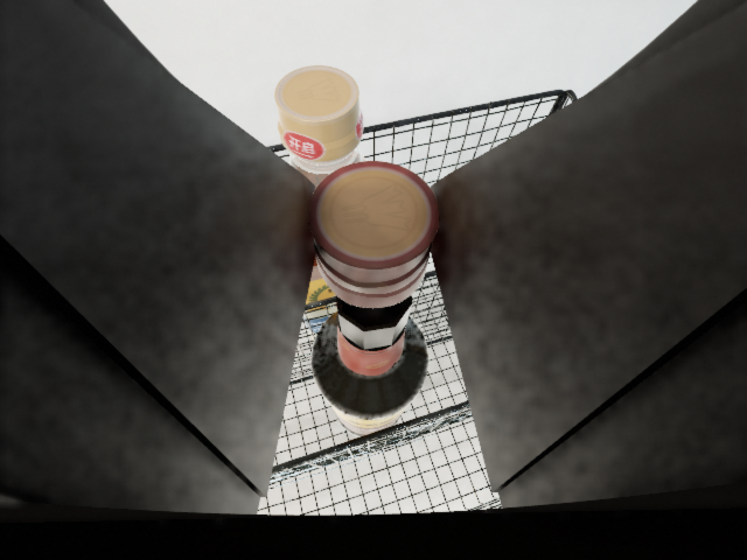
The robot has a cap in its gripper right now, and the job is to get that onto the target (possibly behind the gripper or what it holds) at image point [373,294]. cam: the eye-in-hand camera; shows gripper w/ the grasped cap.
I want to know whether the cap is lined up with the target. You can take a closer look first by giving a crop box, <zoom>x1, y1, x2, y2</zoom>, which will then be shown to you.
<zoom>300, 190, 480, 370</zoom>
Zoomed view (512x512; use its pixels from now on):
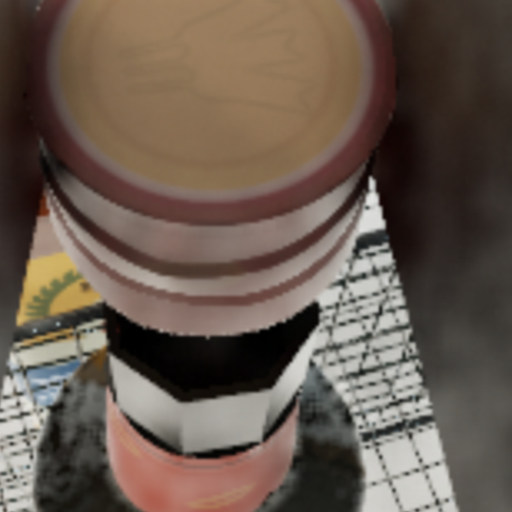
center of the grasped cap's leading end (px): [207, 200]
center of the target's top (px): [208, 295]
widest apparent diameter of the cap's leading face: 302 px
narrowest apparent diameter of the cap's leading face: 264 px
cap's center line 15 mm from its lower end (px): [208, 120]
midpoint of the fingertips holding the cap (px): [195, 32]
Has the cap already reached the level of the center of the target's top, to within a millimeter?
no
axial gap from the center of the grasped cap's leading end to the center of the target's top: 18 mm
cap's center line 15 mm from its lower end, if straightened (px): [209, 118]
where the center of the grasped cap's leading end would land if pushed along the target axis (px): [204, 276]
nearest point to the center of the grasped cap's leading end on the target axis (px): [211, 222]
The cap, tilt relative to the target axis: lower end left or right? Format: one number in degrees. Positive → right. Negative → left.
0
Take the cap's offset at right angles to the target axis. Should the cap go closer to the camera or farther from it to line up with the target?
Closer
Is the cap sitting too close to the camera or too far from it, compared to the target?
Too far
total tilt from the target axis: 1°
